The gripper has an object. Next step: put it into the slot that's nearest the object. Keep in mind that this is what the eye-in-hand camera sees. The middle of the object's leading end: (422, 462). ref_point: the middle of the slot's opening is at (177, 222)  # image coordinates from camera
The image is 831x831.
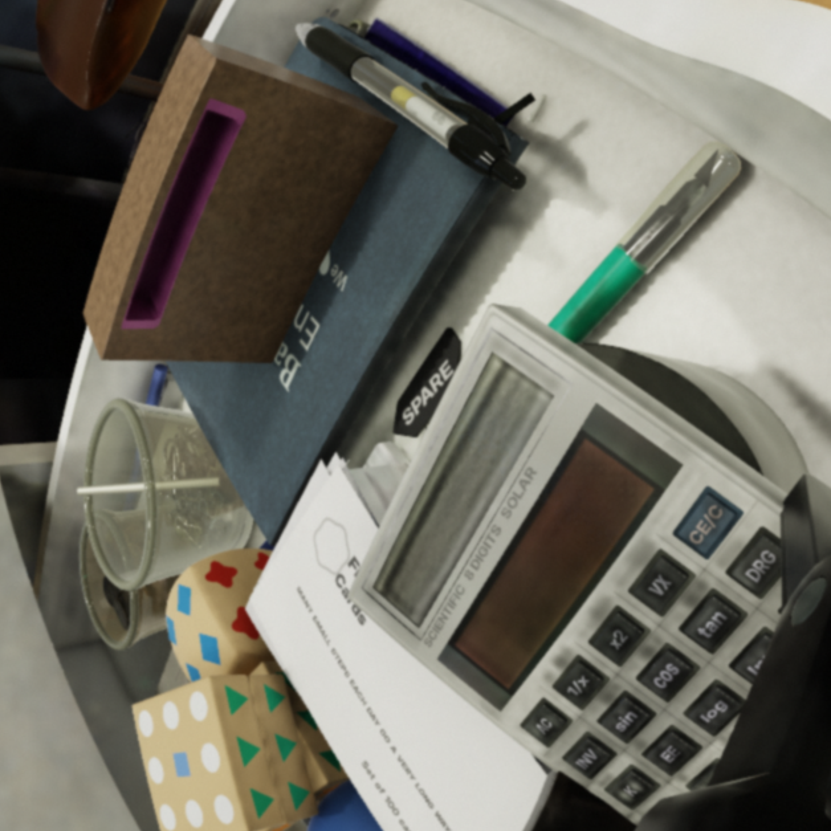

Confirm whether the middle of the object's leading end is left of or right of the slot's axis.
Right
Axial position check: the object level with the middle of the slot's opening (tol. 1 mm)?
No
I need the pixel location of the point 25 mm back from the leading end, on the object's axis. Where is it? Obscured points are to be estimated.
(524, 543)
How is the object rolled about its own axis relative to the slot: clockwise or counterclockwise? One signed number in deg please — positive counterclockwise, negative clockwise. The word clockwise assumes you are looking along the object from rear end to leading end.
2
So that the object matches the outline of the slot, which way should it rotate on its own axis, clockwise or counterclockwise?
Clockwise
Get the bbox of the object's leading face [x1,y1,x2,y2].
[345, 302, 518, 596]
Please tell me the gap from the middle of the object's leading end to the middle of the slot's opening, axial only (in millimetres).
116.3
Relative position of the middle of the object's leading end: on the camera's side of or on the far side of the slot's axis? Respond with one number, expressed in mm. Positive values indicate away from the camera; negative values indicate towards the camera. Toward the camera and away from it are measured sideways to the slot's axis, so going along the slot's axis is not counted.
-5.2
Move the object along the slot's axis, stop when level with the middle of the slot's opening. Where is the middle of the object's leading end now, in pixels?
(204, 185)
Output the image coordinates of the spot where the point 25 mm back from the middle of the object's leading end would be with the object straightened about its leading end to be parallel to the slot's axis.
(504, 559)
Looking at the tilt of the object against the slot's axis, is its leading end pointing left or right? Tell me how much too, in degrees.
11° left
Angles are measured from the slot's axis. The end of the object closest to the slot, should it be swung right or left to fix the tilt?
It should be swung right.
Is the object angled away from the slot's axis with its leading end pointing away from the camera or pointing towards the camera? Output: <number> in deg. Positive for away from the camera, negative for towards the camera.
-5
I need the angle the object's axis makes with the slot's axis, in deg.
12
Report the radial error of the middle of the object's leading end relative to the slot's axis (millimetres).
13.7
